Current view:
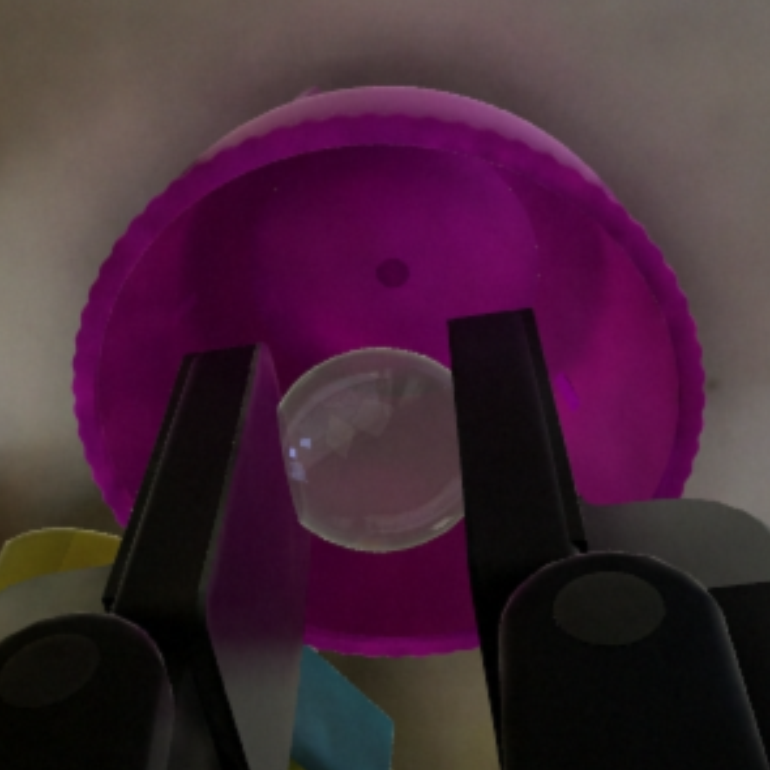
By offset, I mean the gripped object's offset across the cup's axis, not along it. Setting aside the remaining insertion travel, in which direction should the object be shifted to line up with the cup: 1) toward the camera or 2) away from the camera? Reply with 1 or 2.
2
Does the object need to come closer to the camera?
No.
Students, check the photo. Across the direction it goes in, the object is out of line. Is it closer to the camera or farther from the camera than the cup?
Closer
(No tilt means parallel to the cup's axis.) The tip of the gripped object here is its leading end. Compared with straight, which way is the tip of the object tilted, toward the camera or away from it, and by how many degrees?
Away from the camera, 8°
